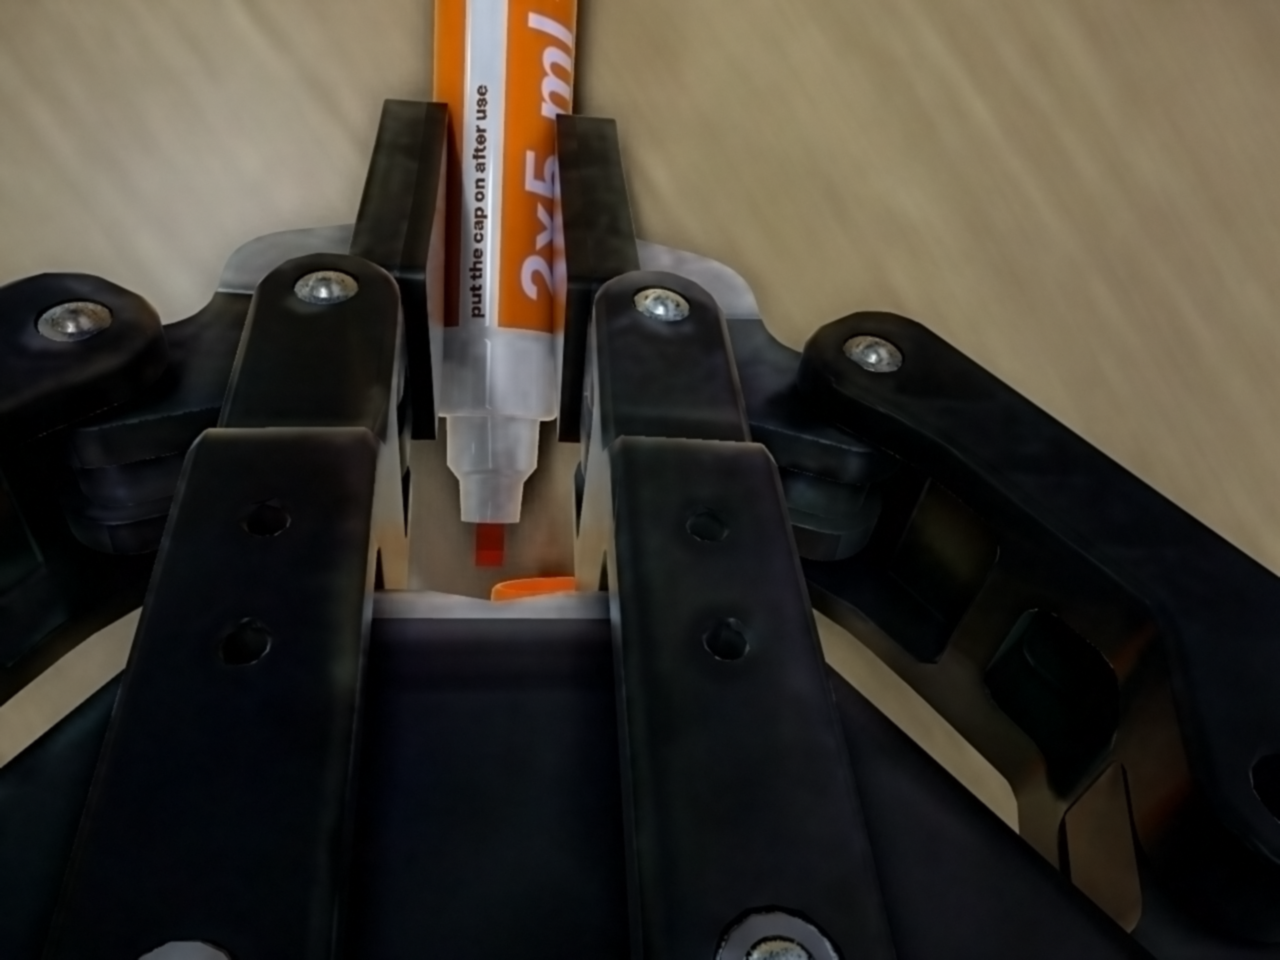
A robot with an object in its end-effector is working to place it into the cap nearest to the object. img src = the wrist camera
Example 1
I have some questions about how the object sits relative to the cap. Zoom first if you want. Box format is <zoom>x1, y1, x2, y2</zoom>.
<zoom>240, 240, 640, 640</zoom>
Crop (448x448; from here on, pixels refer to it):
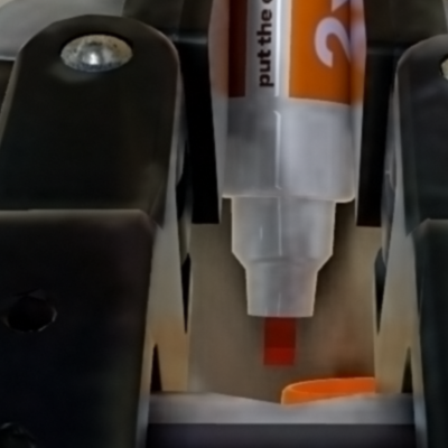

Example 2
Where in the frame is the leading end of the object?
[278, 366]

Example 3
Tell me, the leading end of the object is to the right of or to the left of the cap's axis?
Left

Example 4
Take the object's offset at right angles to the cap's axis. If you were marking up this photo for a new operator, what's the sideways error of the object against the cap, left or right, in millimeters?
Left, 7.9 mm

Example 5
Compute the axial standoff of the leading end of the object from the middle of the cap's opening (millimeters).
2.3

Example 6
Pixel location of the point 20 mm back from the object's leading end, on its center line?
[284, 191]

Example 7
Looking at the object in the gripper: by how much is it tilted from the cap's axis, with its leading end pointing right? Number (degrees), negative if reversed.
-3

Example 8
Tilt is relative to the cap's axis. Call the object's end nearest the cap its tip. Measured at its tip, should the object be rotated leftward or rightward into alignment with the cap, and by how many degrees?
Rightward, 3°

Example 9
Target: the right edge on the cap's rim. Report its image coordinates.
[405, 383]

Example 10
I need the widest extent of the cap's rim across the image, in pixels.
113

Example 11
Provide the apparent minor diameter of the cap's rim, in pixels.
15

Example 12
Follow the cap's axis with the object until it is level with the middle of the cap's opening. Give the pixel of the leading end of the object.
[279, 386]

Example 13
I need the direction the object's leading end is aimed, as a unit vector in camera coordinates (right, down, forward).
[-0.04, 1.00, 0.02]

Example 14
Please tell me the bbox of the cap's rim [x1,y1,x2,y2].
[292, 378, 405, 393]

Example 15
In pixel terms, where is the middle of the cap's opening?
[348, 385]
